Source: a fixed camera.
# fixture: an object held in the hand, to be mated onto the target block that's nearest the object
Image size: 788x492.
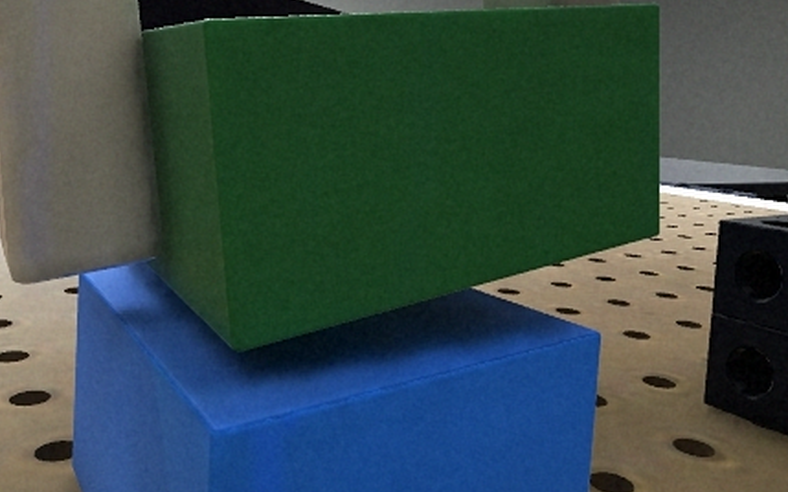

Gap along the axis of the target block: 8.5 mm
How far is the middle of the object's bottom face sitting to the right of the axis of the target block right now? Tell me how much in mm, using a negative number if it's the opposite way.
7.1
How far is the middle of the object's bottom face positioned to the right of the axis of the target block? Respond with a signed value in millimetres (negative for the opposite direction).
7.1
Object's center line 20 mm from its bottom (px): [354, 99]
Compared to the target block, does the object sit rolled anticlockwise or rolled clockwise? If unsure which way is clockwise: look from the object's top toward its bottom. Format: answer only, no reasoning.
Clockwise
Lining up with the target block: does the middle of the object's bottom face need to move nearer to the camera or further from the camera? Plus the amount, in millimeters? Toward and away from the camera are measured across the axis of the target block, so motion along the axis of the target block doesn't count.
Nearer, 7.4 mm
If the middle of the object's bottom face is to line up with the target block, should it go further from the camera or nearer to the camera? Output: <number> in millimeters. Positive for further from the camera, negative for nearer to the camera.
-7.4
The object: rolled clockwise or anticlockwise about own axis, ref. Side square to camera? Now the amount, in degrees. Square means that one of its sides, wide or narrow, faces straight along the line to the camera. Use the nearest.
Anticlockwise, 28 deg
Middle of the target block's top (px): [309, 300]
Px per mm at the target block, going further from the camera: 2.0
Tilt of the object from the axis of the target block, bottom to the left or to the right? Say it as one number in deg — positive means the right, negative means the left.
7
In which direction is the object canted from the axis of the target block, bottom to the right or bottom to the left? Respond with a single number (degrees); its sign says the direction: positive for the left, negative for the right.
-7
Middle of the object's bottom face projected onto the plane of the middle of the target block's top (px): [359, 288]
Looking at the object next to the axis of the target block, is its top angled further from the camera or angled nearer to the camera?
Nearer
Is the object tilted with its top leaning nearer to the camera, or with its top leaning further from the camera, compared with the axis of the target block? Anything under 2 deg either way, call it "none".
Nearer
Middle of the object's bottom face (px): [362, 233]
